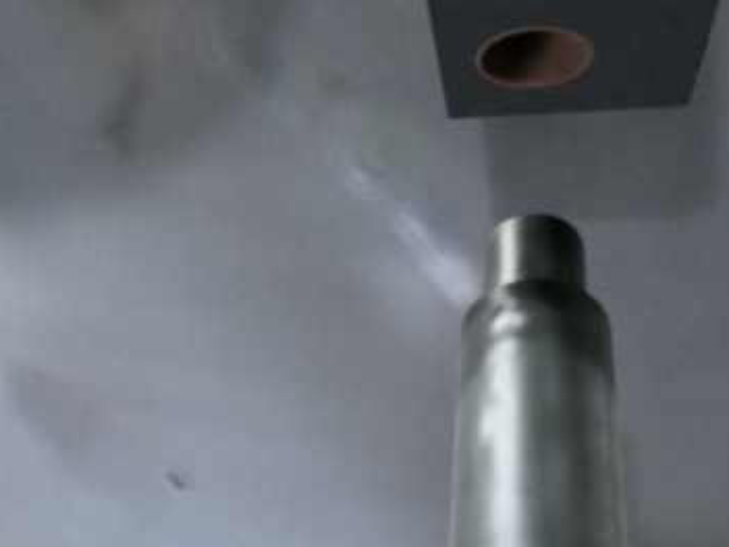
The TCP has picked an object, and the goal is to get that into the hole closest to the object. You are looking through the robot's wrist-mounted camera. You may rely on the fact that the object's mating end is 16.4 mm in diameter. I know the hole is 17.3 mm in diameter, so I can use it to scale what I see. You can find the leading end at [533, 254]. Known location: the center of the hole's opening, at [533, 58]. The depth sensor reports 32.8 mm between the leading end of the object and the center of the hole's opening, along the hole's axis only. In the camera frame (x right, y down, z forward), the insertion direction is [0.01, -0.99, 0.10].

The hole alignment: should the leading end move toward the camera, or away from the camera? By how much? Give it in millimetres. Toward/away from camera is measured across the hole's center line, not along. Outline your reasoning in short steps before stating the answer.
Leading end at [533, 254], hole at [533, 58]
Gap along the axis ≈ 32.8 mm
Pushed straight in, it lands at [532, 63]
Its miss has a component of 4.7 px away from the camera
Scale that way ≈ 3.08 px/mm
Offset = 4.7 / 3.08 = 1.5 mm
Answer: 1.5 mm toward
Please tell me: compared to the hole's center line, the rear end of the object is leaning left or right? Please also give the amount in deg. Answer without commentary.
0°
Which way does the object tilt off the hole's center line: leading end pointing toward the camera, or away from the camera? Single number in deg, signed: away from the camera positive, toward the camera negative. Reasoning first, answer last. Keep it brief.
If it were straight, the object would be seen about 71° from end-on
It's seen about 40° from end-on
Its rear end leans 71 - 40 = 31° toward the camera, so its leading end points away from the camera
Answer: 31
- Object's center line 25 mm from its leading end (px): [535, 365]
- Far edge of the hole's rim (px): [533, 84]
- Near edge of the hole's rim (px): [533, 30]
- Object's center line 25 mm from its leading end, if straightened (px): [534, 405]
